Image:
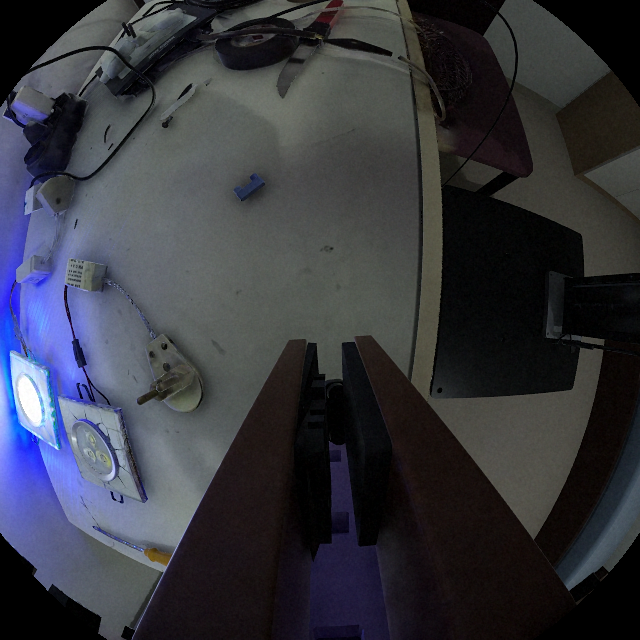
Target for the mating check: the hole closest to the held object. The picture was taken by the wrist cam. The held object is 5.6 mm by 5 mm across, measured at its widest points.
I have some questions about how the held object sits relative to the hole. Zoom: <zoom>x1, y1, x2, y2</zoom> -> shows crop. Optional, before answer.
<zoom>230, 330, 480, 580</zoom>
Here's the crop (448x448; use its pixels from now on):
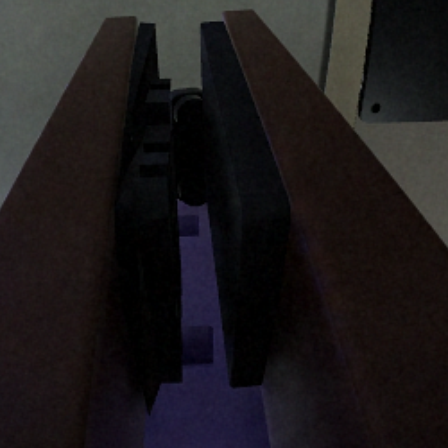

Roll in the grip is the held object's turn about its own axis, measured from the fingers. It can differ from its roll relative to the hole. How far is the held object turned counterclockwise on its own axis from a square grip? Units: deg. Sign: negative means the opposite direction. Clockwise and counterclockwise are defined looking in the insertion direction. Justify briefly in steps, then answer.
Across its leading end, its midline runs from (174, 202) to (211, 196)
Square in the fingers, that would run from (174, 200) to (211, 198)
So it's rolled about 11° counterclockwise
So: 11

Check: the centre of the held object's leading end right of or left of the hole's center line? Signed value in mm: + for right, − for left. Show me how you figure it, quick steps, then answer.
Leading end at (193, 199), hole at (184, 345)
Gap along the axis ≈ 34.1 mm
Pushed straight in, it lands at (197, 351)
Its miss has a component of 12.4 px right
Scale that way ≈ 5.52 px/mm
Offset = 12.4 / 5.52 = 2.2 mm
So: 2.2

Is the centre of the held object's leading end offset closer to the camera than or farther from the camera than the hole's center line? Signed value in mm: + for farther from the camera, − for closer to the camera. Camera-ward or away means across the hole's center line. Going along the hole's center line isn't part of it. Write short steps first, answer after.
Leading end at (193, 199), hole at (184, 345)
Gap along the axis ≈ 34.1 mm
Pushed straight in, it lands at (197, 351)
Its miss has a component of 6.9 px closer to the camera
Scale that way ≈ 3.66 px/mm
Offset = 6.9 / 3.66 = 1.9 mm
So: -1.9

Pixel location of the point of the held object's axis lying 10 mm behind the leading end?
(190, 139)

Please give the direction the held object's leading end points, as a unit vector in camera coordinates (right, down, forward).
[0.05, 1.00, 0.06]

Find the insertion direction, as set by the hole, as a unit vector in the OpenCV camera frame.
[0.05, 1.00, 0.05]

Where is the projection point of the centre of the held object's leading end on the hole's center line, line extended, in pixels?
(178, 194)
